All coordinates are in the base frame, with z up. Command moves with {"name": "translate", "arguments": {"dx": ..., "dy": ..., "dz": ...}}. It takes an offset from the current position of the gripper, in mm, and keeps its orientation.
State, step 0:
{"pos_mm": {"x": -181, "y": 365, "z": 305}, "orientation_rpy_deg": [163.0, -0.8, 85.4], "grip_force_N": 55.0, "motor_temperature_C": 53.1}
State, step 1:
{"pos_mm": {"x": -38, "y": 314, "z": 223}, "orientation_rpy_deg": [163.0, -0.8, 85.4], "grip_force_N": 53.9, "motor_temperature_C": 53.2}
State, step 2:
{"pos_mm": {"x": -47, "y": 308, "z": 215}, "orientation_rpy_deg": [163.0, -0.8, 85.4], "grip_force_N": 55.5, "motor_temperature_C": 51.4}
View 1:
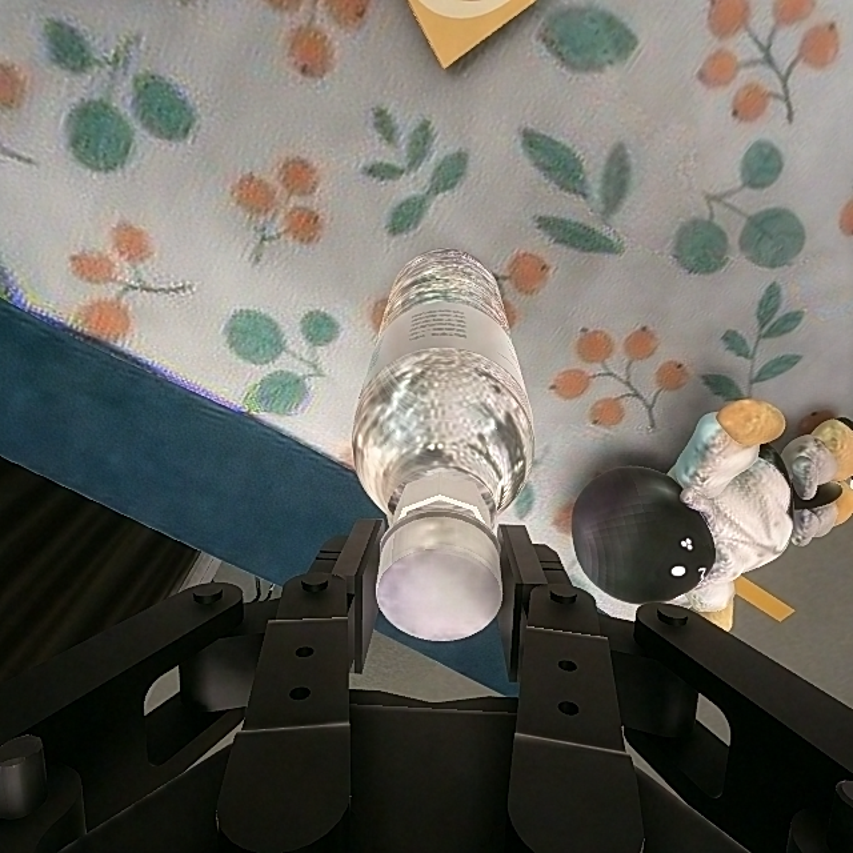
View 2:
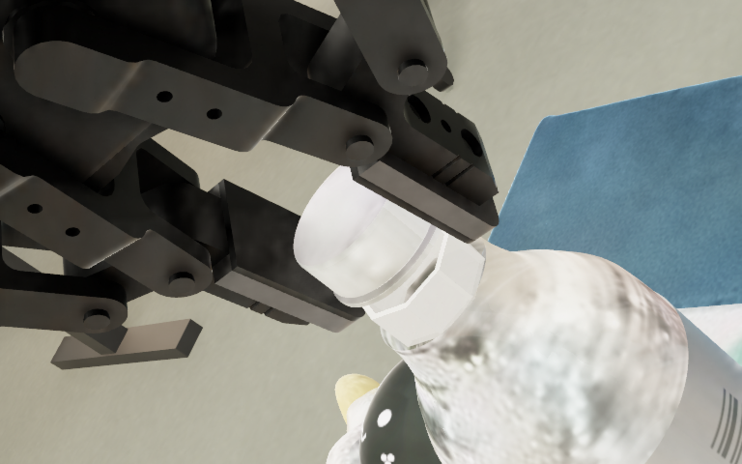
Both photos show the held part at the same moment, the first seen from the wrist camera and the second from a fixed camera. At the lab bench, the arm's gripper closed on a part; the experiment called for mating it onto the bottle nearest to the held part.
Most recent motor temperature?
51.4 C

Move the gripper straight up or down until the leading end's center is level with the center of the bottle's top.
{"name": "translate", "arguments": {"dx": 0, "dy": 0, "dz": -4}}

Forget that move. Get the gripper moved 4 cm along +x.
{"name": "translate", "arguments": {"dx": 40, "dy": 0, "dz": 0}}

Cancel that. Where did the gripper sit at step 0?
{"x": -181, "y": 365, "z": 305}
